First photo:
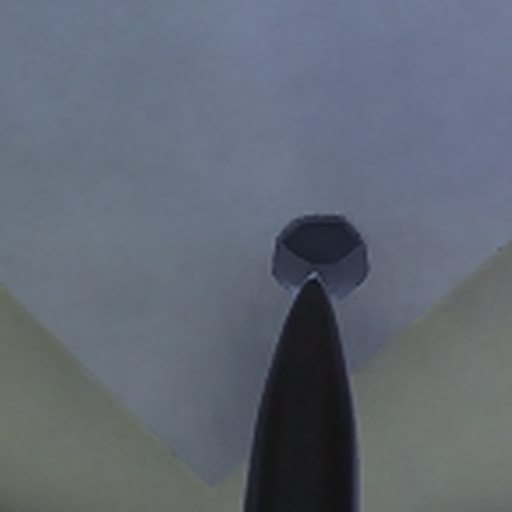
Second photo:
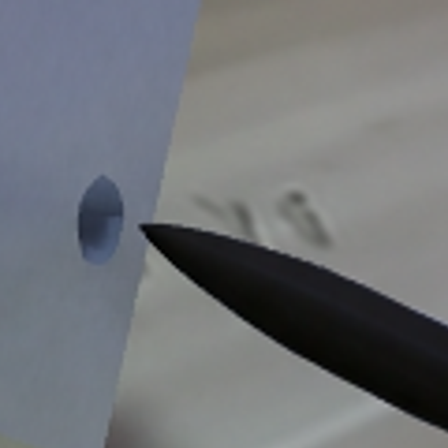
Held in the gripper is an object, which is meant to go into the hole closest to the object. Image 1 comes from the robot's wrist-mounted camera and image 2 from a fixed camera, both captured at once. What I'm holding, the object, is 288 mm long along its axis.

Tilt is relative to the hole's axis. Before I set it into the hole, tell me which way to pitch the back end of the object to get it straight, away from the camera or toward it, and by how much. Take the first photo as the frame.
Toward the camera by 23°
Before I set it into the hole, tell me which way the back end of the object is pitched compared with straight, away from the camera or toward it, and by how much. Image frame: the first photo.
Away from the camera by 23°
